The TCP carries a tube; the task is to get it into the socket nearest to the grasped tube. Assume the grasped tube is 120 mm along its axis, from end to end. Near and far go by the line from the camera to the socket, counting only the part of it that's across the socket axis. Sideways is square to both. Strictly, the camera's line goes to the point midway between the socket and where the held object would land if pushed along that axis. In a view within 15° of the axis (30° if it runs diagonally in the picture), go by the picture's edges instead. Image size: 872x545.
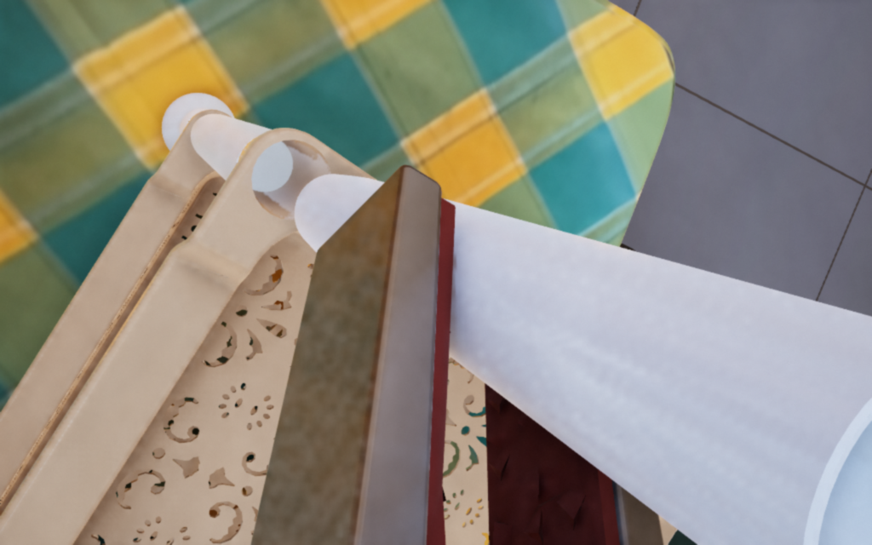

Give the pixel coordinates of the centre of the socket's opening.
x=292, y=180

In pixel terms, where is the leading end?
x=332, y=212

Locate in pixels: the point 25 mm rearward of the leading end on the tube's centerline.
x=372, y=232

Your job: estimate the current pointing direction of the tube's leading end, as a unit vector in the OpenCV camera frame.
[-0.39, -0.20, 0.90]

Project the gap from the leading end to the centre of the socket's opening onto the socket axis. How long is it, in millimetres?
Can't tell exactly when looking along the axis: about 0 to 14 mm. A side view would help.

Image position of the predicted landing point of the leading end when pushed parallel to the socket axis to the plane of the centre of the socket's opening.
x=317, y=203

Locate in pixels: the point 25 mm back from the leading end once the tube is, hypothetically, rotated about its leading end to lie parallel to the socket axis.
x=372, y=237

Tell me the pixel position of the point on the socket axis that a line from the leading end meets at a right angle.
x=305, y=188

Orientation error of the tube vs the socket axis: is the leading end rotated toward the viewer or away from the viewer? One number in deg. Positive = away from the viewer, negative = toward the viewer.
+1

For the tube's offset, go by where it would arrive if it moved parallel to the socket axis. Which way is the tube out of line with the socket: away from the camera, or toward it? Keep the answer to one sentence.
It is out of line away from the camera.

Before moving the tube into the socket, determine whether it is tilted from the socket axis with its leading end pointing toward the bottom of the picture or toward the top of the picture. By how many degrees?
2° down

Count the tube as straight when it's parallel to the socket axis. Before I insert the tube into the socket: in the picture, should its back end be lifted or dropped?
Dropped
